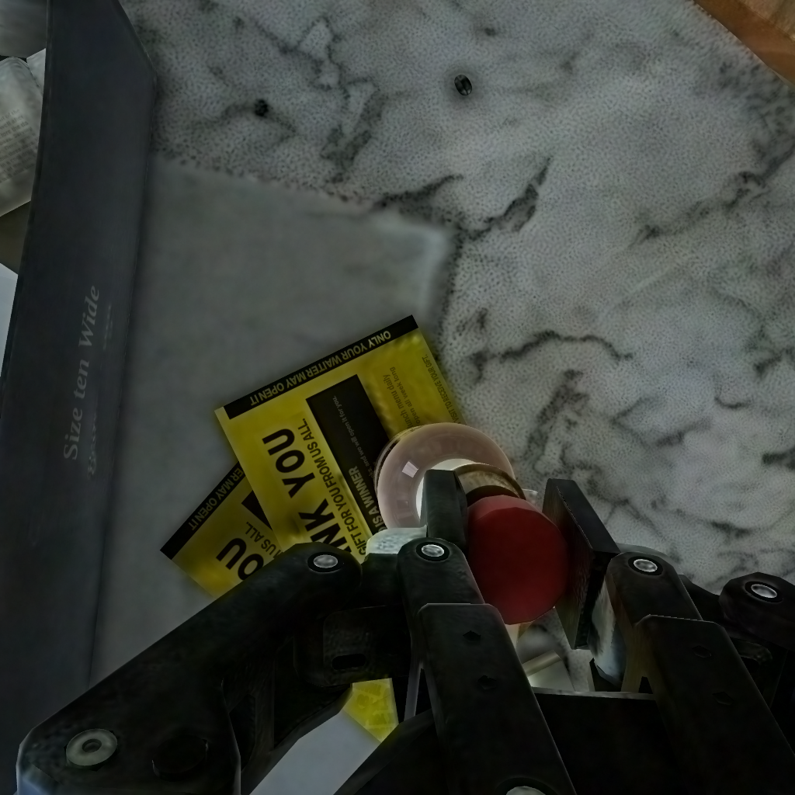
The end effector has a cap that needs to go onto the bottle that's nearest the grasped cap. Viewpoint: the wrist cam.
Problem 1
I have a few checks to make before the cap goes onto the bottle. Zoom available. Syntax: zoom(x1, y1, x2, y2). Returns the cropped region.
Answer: zoom(400, 470, 590, 660)
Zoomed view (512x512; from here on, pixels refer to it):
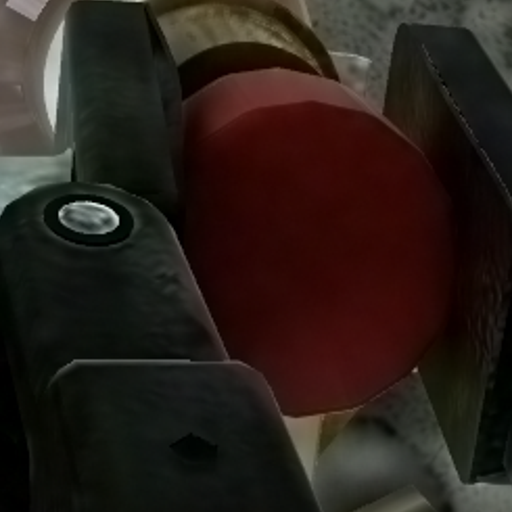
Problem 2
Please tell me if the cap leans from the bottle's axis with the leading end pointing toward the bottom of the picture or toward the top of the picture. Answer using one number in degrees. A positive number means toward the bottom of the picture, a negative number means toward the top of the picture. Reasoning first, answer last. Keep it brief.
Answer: Leading end at (270, 209)
10 mm back along its center line: (293, 244)
If it were straight, that would be at (295, 230)
The difference has a component of 14.4 px toward the bottom of the picture
At about 13.06 px/mm, that's 14.4 / 13.06 = 1.1 mm
Its rear end leans asin(1.1 / 10) = 6° that way, so its leading end points toward the top of the picture
=> -6
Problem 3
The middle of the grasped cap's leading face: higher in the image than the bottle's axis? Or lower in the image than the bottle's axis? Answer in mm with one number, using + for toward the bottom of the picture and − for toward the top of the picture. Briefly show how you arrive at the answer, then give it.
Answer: Leading end at (270, 209), bottle at (245, 148)
Gap along the axis ≈ 5.1 mm
Pushed straight on, it lands at (258, 200)
Its miss has a component of 52.1 px toward the bottom of the picture
Scale that way ≈ 11.84 px/mm
Offset = 52.1 / 11.84 = 4.4 mm
=> 4.4
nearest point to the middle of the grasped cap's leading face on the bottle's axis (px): (256, 156)
